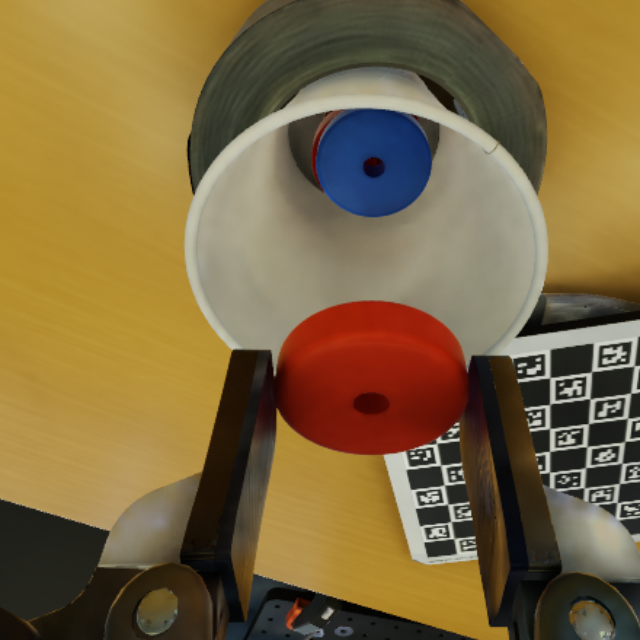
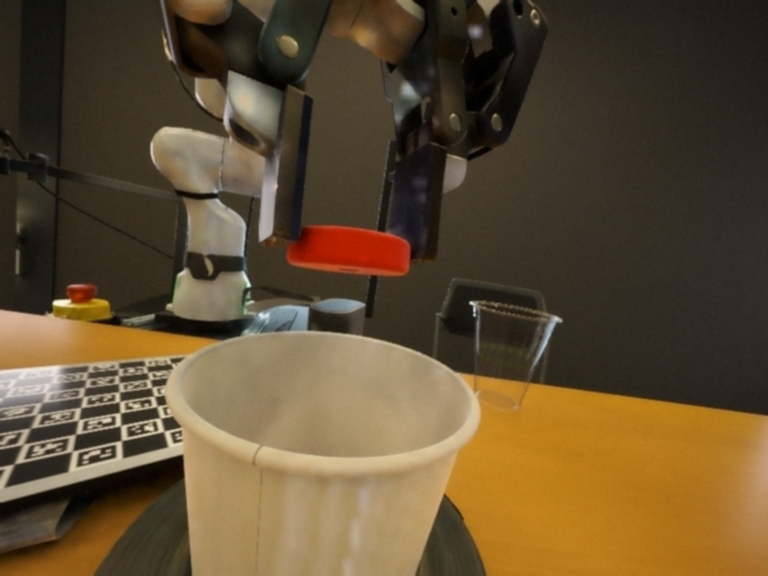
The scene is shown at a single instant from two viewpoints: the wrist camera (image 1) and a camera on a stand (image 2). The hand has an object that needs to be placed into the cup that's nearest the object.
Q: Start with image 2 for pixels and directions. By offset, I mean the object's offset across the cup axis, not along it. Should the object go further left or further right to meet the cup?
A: right
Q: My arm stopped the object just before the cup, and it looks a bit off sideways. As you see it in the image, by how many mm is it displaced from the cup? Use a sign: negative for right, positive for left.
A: +1 mm
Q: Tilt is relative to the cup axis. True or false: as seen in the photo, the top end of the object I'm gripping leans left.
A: True
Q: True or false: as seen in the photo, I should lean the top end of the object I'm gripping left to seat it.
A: False
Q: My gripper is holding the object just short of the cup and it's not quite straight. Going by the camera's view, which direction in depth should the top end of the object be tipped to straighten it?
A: Toward the camera
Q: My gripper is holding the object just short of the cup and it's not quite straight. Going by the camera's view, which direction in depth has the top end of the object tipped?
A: Away from the camera
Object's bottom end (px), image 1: x=371, y=363
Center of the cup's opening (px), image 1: x=367, y=272
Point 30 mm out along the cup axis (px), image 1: x=368, y=352
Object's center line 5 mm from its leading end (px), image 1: x=371, y=383
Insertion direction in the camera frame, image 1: [0.00, -0.51, 0.86]
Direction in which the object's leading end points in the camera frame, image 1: [0.01, -0.63, 0.78]
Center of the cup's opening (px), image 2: x=336, y=371
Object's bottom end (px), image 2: x=348, y=270
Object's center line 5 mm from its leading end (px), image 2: x=349, y=254
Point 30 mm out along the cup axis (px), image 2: x=349, y=279
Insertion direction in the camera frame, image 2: [-0.15, 0.98, 0.11]
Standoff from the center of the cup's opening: 33 mm
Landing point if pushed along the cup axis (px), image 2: x=334, y=370
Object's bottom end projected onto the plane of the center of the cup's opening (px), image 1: x=369, y=273
